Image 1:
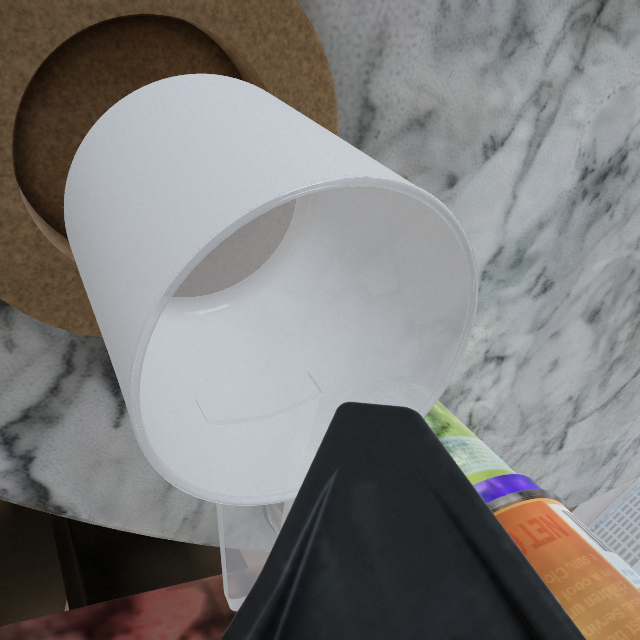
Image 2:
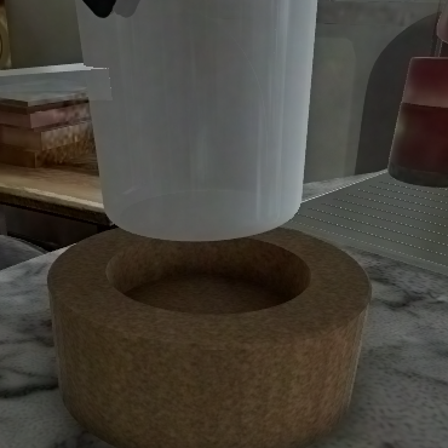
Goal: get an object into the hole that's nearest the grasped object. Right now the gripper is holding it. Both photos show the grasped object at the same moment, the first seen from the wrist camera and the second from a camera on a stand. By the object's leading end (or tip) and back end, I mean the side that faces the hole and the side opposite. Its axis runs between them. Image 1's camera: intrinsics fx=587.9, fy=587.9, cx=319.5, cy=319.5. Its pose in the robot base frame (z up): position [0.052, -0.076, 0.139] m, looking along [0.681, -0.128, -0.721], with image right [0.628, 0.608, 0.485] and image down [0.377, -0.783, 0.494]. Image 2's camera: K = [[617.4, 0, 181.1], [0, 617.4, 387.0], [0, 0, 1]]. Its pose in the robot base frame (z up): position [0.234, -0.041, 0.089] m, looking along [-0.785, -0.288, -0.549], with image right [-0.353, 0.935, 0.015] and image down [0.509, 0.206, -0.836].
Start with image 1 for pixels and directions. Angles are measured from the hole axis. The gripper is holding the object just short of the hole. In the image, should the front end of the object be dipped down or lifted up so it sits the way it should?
down
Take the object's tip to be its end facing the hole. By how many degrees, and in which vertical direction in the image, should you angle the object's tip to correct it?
2° down
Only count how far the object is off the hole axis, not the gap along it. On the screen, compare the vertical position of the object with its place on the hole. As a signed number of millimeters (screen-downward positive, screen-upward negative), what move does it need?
-3.1 mm
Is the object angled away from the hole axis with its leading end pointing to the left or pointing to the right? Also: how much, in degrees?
Right, 2 degrees
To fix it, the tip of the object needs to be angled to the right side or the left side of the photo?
It needs to be angled to the left side.
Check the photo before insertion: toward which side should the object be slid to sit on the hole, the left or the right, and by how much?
The left, 1.8 mm
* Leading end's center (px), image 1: (198, 203)
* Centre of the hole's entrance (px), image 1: (161, 163)
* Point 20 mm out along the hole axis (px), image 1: (197, 200)
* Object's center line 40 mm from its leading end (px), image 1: (295, 329)
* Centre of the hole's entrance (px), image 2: (208, 268)
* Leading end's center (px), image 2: (202, 213)
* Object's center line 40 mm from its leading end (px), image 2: (198, 9)
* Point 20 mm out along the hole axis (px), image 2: (212, 186)
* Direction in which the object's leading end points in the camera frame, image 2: [0.04, 0.84, 0.54]
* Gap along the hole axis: 14.7 mm
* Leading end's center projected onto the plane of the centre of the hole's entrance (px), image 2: (200, 272)
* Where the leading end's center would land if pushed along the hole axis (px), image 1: (173, 177)
